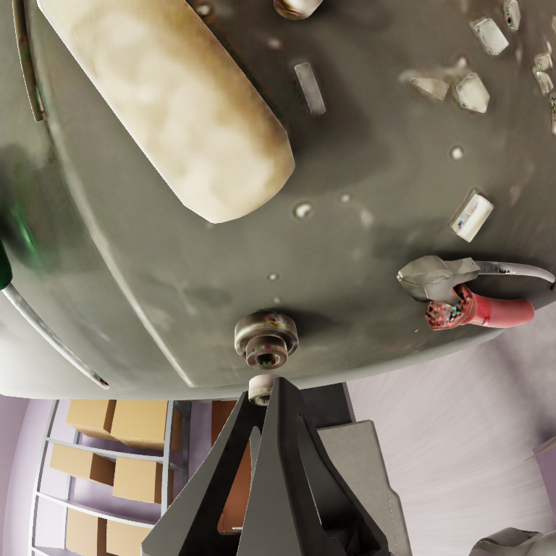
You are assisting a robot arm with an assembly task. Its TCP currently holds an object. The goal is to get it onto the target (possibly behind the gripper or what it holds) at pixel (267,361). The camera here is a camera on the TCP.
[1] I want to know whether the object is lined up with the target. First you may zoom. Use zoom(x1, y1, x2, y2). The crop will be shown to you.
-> zoom(200, 310, 300, 410)
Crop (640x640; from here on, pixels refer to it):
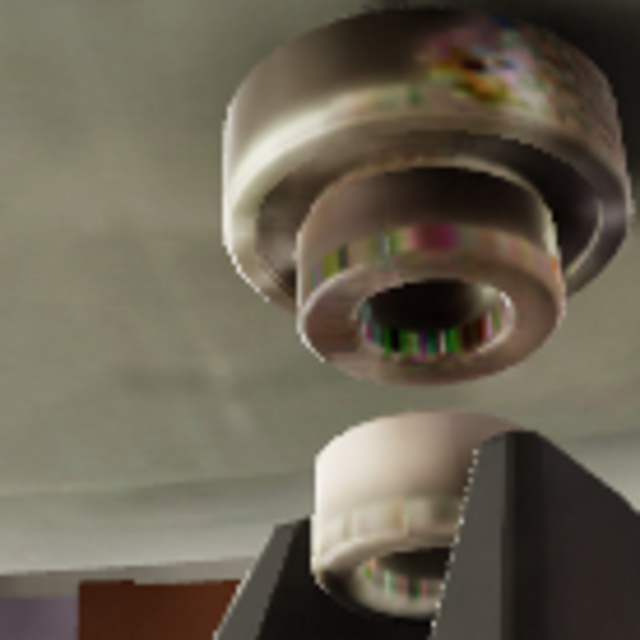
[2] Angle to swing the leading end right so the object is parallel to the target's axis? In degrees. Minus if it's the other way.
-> -4
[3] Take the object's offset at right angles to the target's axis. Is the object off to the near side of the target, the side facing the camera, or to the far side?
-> near
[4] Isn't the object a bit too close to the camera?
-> Yes
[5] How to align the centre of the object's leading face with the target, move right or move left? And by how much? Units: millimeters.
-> 0 mm
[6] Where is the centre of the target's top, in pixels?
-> (432, 327)
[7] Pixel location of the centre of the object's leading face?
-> (439, 461)
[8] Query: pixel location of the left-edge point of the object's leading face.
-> (316, 464)
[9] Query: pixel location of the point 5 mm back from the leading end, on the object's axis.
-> (440, 529)
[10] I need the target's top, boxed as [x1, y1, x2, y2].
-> [298, 253, 567, 392]
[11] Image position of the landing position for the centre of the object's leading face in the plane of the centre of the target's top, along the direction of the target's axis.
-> (426, 307)
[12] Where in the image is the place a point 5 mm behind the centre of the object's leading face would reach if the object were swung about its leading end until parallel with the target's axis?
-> (445, 529)
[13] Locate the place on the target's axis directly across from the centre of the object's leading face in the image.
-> (446, 480)
